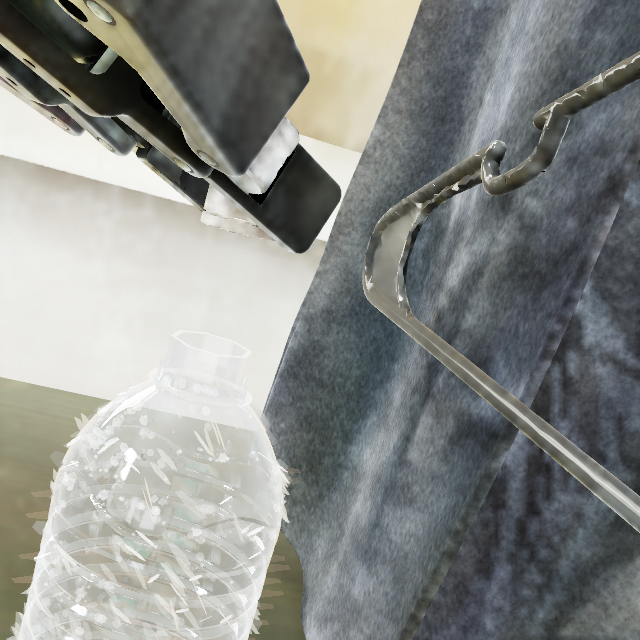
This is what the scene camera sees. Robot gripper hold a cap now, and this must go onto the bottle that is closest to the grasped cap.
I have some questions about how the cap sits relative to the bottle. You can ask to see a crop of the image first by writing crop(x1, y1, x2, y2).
crop(100, 150, 350, 400)
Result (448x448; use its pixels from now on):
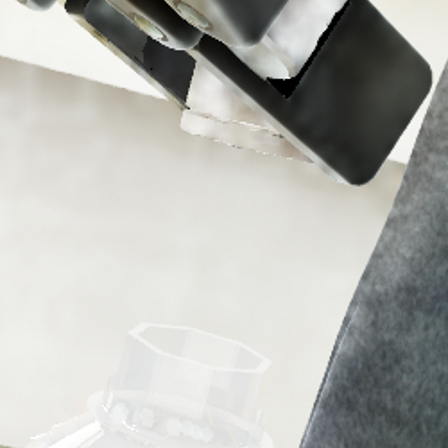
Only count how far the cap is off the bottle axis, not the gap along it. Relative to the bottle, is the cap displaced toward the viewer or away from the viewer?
Away from the viewer
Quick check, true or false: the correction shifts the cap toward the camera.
True
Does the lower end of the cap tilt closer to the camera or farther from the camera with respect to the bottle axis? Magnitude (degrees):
3 degrees closer
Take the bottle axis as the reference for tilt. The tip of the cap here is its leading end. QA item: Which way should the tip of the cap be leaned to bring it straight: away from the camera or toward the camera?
The tip should be leaned 3° away from the camera.
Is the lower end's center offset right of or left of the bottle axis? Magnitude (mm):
2.5 mm right
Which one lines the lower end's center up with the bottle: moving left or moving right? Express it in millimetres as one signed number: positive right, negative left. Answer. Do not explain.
-2.5
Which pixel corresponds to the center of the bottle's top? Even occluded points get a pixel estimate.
(201, 347)
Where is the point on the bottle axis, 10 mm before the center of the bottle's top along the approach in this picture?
(217, 286)
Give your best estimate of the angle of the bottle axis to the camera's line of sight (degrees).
76
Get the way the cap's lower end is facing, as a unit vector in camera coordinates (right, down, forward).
[-0.23, 0.96, 0.14]
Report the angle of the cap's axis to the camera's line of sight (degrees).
87
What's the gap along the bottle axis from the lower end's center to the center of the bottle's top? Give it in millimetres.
32.1 mm
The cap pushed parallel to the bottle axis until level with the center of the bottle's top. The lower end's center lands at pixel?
(218, 346)
